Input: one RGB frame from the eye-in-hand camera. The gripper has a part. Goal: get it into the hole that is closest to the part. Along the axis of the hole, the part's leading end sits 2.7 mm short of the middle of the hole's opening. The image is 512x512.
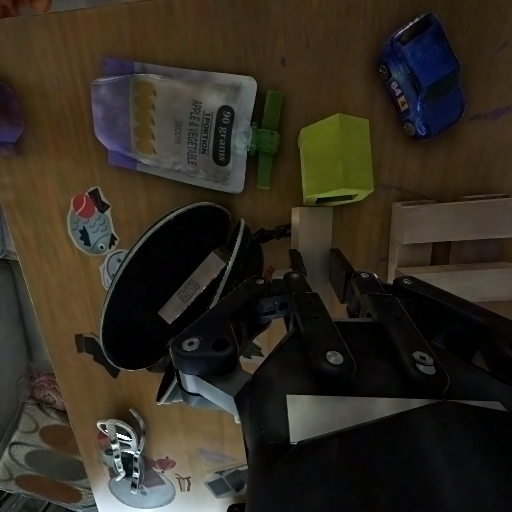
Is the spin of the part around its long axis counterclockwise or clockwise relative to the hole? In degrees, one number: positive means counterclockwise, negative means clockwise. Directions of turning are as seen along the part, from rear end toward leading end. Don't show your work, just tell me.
-20

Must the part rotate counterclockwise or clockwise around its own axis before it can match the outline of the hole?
Counterclockwise

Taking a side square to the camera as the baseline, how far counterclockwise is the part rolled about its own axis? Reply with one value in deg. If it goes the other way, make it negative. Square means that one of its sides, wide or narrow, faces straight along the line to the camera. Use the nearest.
-26

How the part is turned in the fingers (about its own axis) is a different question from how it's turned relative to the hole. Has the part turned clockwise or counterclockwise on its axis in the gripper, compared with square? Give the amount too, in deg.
Clockwise, 15 degrees

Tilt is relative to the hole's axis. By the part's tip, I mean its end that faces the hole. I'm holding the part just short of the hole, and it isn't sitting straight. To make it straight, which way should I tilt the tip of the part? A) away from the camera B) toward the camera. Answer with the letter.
A

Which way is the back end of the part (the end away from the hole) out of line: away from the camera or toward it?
Away from the camera

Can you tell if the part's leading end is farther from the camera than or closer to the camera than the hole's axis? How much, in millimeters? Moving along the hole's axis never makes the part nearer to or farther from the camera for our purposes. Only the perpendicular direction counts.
Can't tell exactly from this view: probably between 2.0 mm closer and 10.0 mm farther. I'd look again from closer, or from another side.

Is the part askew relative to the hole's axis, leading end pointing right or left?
Right

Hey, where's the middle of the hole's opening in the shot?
(335, 199)

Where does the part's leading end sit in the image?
(311, 207)

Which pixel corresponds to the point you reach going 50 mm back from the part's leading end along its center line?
(309, 277)

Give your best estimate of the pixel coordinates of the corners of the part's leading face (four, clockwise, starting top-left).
(291, 207), (299, 206), (333, 207), (322, 207)

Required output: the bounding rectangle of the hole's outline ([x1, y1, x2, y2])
[314, 193, 359, 203]

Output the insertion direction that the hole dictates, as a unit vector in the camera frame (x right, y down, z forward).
[-0.07, -1.00, 0.02]

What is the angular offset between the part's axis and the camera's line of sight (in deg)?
88 degrees

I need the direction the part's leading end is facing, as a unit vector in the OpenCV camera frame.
[0.00, -0.99, -0.16]

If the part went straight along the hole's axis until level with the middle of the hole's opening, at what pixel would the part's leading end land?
(311, 203)

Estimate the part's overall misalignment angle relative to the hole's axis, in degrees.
11 degrees
